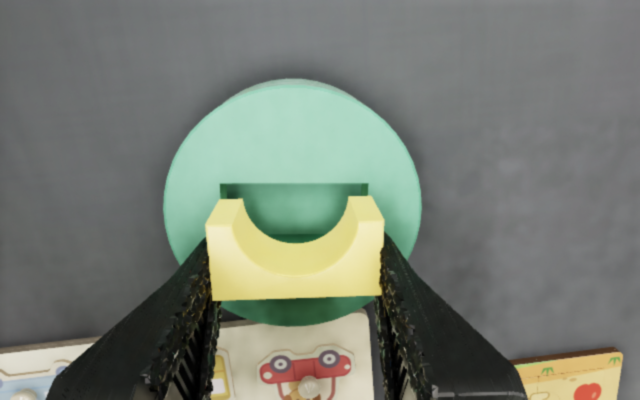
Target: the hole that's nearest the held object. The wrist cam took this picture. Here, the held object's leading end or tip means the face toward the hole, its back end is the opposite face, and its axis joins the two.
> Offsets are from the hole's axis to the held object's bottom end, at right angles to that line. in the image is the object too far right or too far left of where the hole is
too far right
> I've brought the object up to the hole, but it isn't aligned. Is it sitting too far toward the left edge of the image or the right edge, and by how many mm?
The right edge, 0.6 mm
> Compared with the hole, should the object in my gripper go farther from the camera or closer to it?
It should go closer to the camera.
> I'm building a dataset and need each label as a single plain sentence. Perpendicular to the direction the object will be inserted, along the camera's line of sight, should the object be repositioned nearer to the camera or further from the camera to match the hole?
It should be repositioned nearer to the camera.
